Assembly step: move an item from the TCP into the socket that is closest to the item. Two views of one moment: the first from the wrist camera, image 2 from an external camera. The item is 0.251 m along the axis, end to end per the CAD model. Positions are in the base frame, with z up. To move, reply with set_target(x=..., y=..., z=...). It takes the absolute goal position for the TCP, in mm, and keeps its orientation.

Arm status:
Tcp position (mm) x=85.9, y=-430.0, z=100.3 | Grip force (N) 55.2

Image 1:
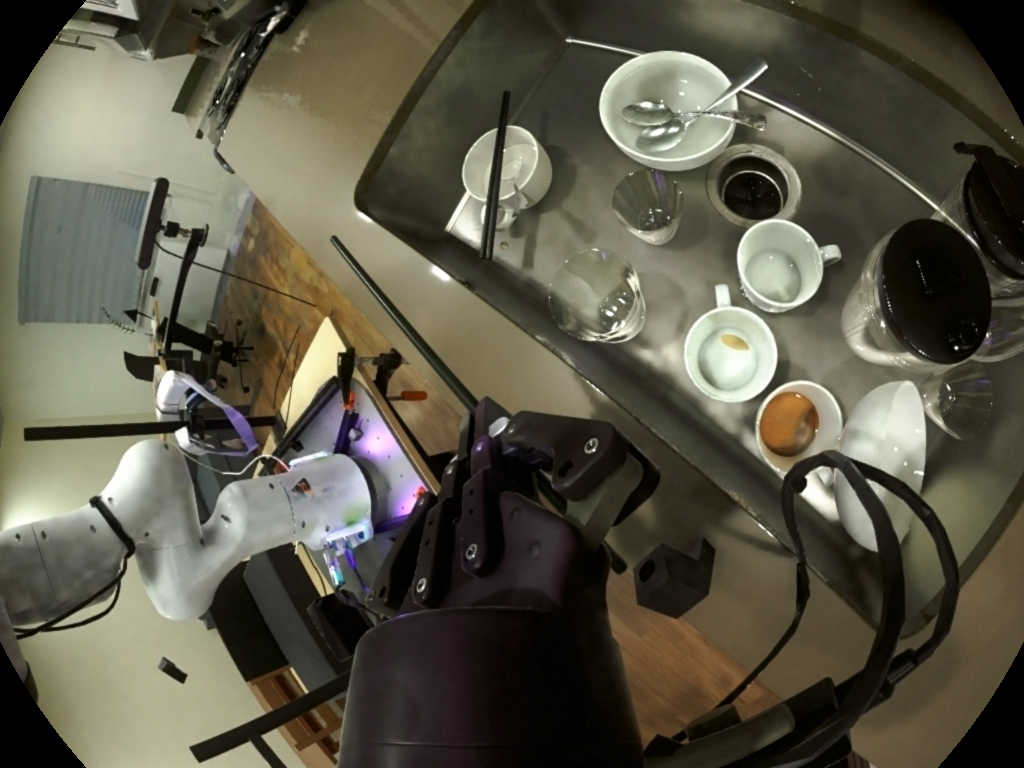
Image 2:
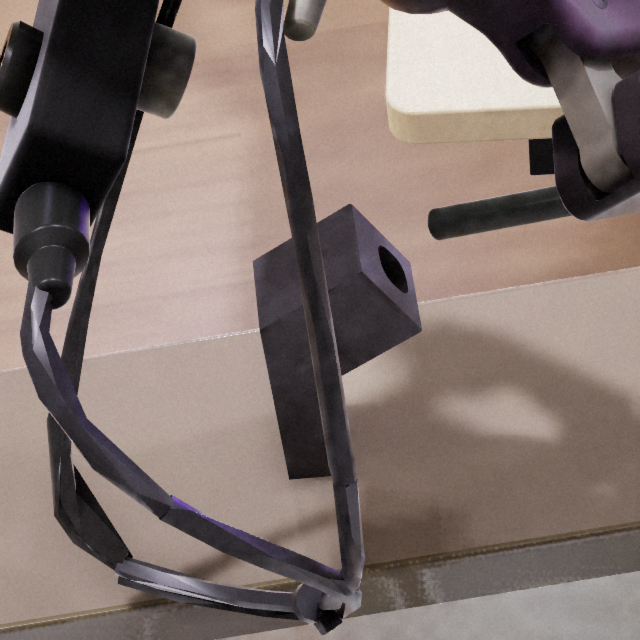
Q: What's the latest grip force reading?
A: 55.2 N
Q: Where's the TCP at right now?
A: x=85.9, y=-430.0, z=100.3
